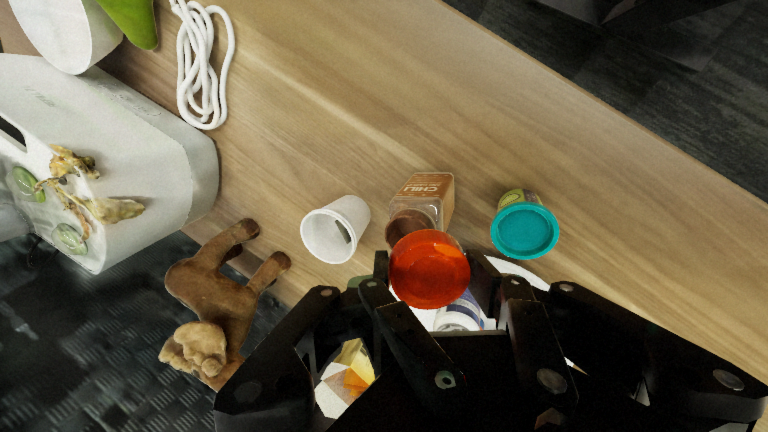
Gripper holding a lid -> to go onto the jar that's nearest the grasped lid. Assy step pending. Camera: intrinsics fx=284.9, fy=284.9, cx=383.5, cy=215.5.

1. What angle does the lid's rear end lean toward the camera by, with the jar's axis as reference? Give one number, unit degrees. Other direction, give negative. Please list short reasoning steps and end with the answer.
Leading end at (426, 263)
10 mm back along its center line: (429, 272)
If it were straight, that would be at (422, 273)
The difference has a component of 2.6 px toward the camera
At about 1.44 px/mm, that's 2.6 / 1.44 = 1.8 mm
Its rear end leans asin(1.8 / 10) = 10° that way, so its leading end points away from the camera
=> 10
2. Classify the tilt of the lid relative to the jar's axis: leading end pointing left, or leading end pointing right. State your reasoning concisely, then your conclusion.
Leading end at (426, 263)
10 mm back along its center line: (429, 272)
If it were straight, that would be at (422, 273)
The difference has a component of 6.1 px right
At about 1.85 px/mm, that's 6.1 / 1.85 = 3.3 mm
Its rear end leans asin(3.3 / 10) = 19° that way, so its leading end points left
=> Left
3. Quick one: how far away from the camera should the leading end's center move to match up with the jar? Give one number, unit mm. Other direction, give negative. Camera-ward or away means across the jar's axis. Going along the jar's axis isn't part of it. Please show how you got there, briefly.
Leading end at (426, 263), jar at (407, 237)
Gap along the axis ≈ 41.6 mm
Pushed straight on, it lands at (438, 230)
Its miss has a component of 19.6 px toward the camera
Scale that way ≈ 1.18 px/mm
Offset = 19.6 / 1.18 = 16.6 mm
=> 16.6
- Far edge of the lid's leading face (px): (413, 293)
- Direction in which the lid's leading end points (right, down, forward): [-0.04, -0.38, 0.92]
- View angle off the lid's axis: 33°
